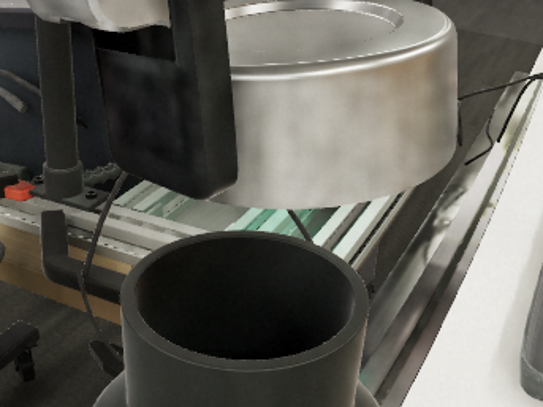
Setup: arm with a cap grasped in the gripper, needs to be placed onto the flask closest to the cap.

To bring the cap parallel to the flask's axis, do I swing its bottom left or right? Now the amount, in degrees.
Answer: Left, 5°

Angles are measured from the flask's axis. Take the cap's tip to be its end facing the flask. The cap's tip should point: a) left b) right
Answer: a

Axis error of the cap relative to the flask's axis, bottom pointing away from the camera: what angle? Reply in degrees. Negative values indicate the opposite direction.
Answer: -1
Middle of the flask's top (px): (245, 290)

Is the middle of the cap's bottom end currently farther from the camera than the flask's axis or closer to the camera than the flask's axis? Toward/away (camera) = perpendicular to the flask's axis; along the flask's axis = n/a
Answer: Farther

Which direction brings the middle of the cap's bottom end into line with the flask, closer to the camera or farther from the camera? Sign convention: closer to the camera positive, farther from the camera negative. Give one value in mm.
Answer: 5.8
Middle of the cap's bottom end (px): (299, 140)
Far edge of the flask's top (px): (250, 229)
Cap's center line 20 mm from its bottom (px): (290, 32)
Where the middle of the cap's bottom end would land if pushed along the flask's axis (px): (293, 276)
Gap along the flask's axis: 28.8 mm
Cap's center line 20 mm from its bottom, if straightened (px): (301, 32)
